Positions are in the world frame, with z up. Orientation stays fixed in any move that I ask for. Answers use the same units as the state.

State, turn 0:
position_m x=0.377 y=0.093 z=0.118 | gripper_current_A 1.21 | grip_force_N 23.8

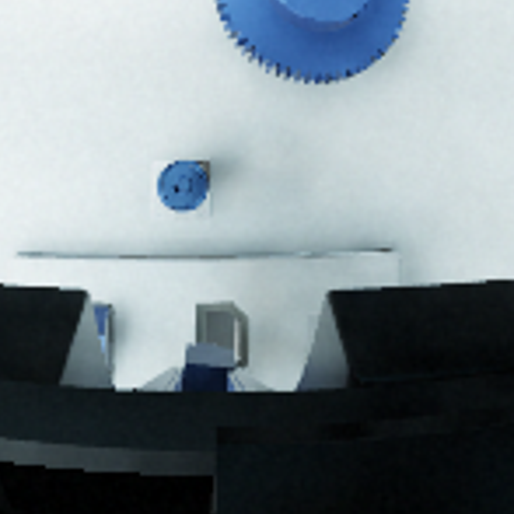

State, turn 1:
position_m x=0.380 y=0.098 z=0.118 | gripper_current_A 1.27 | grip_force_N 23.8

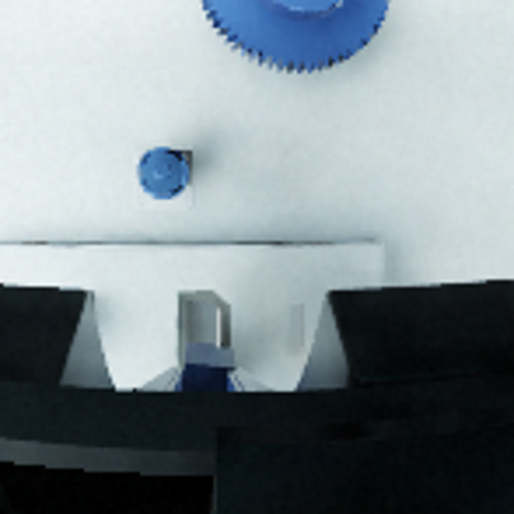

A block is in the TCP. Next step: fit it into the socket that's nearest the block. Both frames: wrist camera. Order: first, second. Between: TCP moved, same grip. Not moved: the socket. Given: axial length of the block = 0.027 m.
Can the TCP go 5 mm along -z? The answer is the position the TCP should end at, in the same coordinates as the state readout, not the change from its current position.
x=0.380 y=0.098 z=0.113
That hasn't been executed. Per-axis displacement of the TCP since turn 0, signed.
x=0.003 y=0.005 z=0.000
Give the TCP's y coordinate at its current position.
0.098
